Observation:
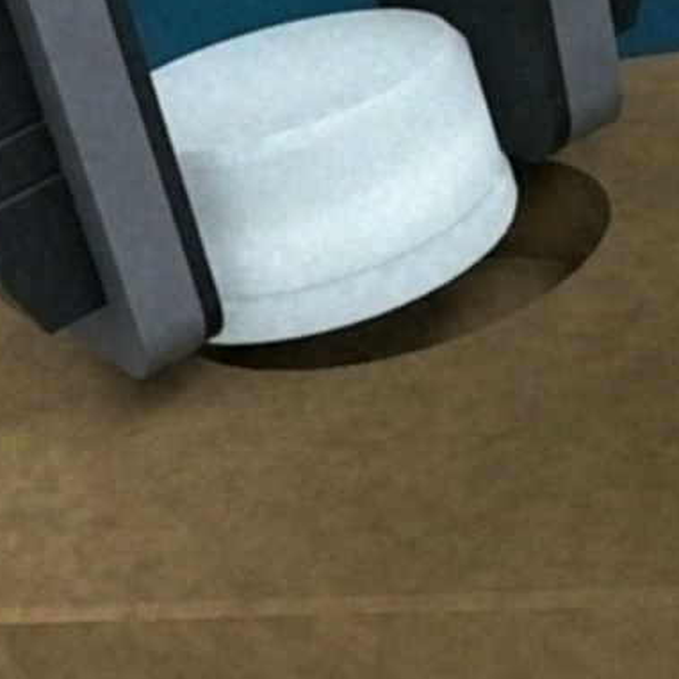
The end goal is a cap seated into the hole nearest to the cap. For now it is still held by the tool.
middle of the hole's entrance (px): (385, 256)
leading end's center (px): (327, 253)
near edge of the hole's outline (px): (415, 351)
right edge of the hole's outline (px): (607, 192)
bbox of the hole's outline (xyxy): [170, 154, 611, 371]
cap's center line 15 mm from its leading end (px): (273, 79)
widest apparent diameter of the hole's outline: 455 px
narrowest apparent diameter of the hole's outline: 183 px
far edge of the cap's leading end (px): (310, 182)
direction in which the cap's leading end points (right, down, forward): [0.30, 0.83, 0.47]
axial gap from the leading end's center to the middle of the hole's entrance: 2 mm
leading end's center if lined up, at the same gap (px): (381, 238)
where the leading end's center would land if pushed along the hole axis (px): (332, 270)
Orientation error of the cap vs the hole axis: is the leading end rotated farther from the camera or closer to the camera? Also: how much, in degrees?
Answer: 0°
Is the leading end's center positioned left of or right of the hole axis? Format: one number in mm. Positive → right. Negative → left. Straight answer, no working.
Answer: -4
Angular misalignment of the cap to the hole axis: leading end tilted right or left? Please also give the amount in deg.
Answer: right, 1°
